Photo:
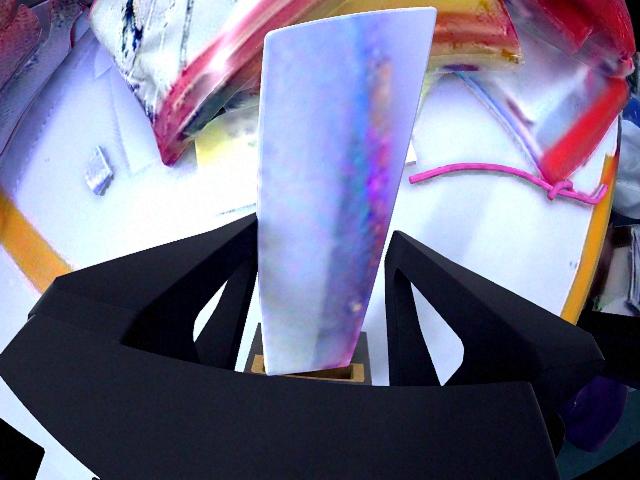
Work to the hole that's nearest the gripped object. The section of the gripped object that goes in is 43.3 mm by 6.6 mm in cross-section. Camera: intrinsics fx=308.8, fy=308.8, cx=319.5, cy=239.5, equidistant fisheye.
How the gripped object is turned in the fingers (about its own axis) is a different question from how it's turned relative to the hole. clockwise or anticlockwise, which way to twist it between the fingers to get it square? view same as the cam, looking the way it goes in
clockwise
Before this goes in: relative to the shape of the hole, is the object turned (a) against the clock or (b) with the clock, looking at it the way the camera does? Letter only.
a
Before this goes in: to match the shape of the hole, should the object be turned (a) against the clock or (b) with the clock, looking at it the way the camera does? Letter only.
b
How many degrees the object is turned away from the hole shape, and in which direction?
17° counterclockwise
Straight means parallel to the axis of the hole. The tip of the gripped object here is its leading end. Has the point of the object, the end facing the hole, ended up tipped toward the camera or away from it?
Away from it
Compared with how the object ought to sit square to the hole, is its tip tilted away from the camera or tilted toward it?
Away from the camera
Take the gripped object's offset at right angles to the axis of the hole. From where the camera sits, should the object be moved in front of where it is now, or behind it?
behind
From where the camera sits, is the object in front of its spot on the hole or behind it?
in front
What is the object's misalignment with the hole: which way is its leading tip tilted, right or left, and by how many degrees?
Left, 4 degrees
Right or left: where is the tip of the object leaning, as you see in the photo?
left
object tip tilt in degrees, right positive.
-4
